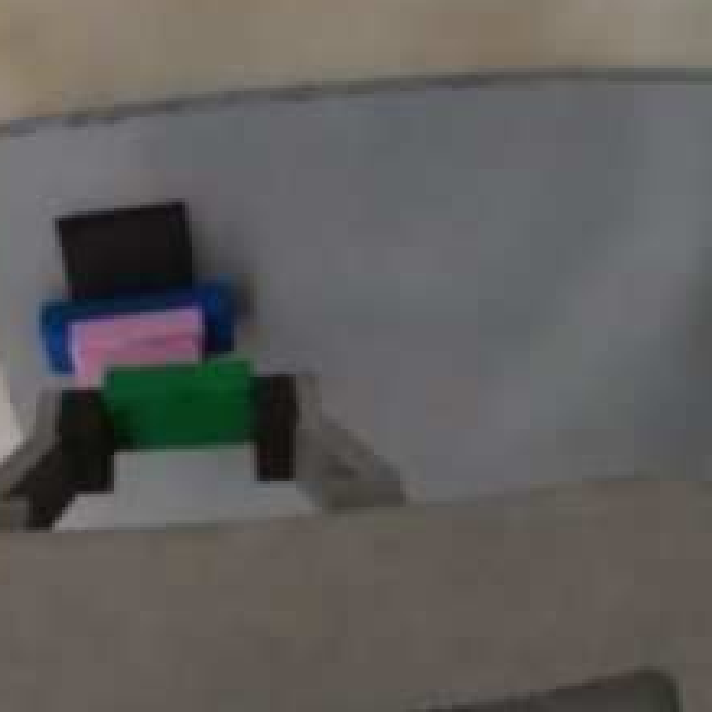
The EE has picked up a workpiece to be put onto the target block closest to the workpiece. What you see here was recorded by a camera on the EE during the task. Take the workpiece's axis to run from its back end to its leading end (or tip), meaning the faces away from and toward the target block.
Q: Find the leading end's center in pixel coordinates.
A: (179, 391)
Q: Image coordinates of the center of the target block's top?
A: (140, 370)
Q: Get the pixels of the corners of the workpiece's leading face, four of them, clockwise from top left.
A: (103, 368), (250, 359), (250, 412), (112, 420)
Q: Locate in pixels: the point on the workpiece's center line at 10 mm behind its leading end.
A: (179, 422)
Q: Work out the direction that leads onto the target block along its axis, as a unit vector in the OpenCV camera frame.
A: [-0.06, -0.62, 0.78]
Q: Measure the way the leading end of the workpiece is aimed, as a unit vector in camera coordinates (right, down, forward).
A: [0.00, -0.61, 0.80]
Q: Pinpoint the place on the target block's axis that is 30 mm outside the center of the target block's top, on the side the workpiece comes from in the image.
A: (146, 463)
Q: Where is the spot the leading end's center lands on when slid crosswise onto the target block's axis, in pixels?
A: (143, 411)
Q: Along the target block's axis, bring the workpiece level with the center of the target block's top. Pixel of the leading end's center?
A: (174, 350)
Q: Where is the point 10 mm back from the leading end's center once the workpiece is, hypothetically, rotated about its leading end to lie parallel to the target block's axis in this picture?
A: (182, 423)
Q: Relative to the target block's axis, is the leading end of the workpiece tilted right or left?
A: Right
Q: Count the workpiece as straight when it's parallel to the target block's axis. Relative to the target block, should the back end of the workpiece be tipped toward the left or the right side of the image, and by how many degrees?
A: Toward the right side, 4 degrees
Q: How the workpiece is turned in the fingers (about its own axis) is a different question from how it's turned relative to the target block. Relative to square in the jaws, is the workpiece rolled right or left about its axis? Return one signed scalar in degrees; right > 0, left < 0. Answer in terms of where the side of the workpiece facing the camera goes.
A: 2
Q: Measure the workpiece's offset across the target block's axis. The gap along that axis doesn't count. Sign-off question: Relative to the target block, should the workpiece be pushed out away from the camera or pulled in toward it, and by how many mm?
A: Out away from the camera, 5.4 mm
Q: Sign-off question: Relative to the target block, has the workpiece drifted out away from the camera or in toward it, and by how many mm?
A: In toward the camera, 5.4 mm
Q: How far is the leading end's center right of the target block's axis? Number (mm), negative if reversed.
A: 8.5
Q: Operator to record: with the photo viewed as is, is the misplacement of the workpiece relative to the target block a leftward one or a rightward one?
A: Rightward
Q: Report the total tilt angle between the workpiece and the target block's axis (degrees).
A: 4
